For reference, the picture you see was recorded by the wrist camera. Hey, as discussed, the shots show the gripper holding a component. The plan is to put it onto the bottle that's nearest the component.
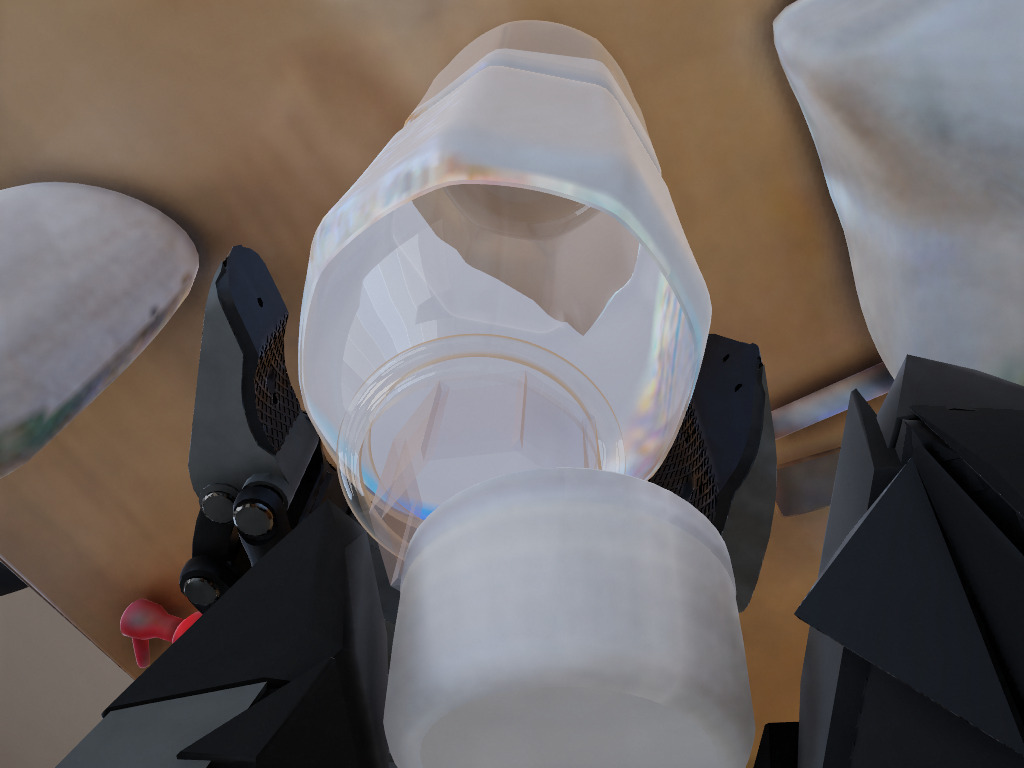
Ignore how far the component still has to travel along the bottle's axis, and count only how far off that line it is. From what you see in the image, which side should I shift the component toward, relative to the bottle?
The left
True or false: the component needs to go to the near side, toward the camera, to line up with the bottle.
False
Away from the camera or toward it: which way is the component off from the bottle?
toward
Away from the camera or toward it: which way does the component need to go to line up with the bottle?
away
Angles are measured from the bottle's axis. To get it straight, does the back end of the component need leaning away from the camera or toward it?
Toward the camera
